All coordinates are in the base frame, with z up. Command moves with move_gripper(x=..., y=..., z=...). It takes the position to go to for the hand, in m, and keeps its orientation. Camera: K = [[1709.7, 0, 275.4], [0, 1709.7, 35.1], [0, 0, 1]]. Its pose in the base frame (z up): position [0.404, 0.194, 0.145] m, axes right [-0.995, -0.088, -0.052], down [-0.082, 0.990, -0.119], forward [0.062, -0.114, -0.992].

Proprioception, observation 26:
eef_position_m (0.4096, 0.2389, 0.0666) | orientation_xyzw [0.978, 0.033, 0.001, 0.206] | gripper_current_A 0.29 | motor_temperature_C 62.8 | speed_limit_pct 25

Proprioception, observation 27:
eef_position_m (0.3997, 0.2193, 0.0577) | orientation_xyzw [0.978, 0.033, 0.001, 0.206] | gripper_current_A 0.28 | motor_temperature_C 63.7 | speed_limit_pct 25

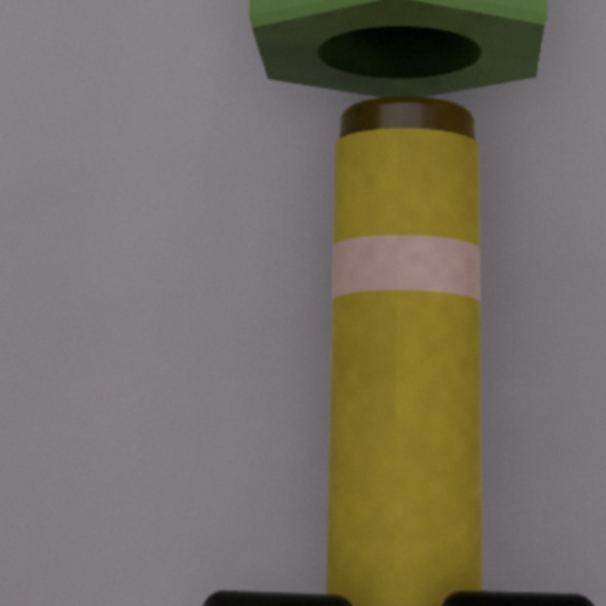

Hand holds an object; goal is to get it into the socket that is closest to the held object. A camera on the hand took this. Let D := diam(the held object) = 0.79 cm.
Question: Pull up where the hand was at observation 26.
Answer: (0.4096, 0.2389, 0.0666)
